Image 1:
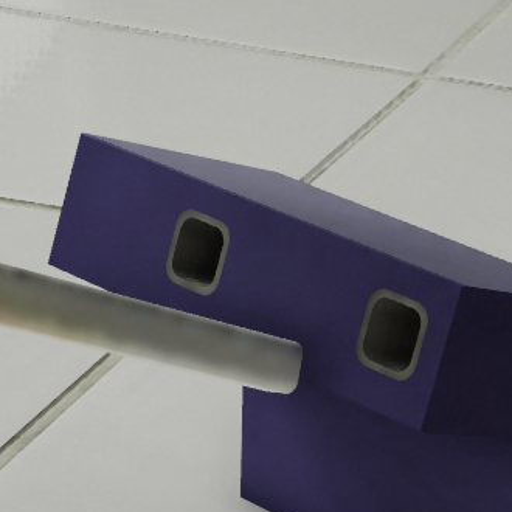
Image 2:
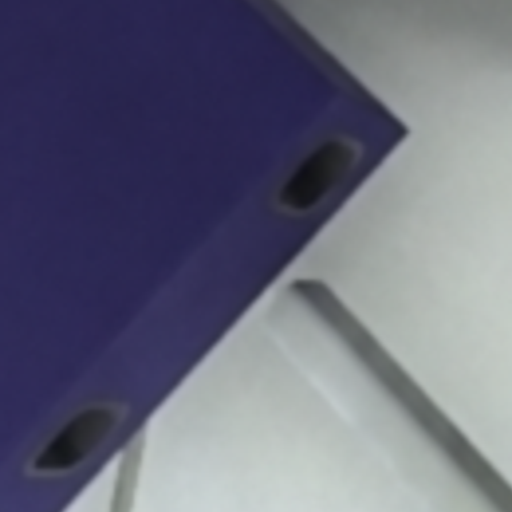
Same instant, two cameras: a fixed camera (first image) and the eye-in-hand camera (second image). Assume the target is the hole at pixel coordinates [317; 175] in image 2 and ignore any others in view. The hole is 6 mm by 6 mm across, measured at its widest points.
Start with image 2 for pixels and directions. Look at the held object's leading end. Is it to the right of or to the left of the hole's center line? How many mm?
left, 7.8 mm
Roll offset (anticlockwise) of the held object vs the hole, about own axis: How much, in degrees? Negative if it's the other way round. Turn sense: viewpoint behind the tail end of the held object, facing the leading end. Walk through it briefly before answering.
Across its leading end, its midline runs from (275, 328) to (310, 279)
Matched to the hole, that would run from (271, 327) to (314, 280)
So it's rolled about 13° anticlockwise
=> 13
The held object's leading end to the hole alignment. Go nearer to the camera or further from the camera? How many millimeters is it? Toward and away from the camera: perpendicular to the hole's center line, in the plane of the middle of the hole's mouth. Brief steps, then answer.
Image 2: leading end at (292, 304), hole at (317, 175)
Image 1: leading end at (280, 366), hole at (391, 334)
Let g be the gap along the axis, d the offset away from image 2's camera, and s the offset to the right in image 2
s ≈ -7.8 mm
In image 2 it looks 5.6 mm out along the axis: 0.91 g + 0.41 d + 0.02 s = 5.6
In image 1 it looks 4.1 mm across the axis (down is positive): 0.91 d + 0.41 s = 4.1
Solving: g = 2.7 mm, d = 8.0 mm
=> nearer, 8.0 mm
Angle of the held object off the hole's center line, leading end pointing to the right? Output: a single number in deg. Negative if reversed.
1
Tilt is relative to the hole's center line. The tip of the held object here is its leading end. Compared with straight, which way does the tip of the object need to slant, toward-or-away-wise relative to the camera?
Toward the camera
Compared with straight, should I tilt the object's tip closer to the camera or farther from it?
Closer to the camera.
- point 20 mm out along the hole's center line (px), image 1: (224, 315)
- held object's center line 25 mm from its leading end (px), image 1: (65, 311)
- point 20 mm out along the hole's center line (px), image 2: (509, 365)
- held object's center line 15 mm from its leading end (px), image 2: (417, 441)
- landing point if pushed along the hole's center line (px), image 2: (269, 280)
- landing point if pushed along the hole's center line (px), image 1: (301, 368)
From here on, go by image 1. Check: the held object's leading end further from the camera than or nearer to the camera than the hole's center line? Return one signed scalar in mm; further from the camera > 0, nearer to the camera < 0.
10.5
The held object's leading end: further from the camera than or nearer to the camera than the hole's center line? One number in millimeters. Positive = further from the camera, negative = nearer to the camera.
10.5
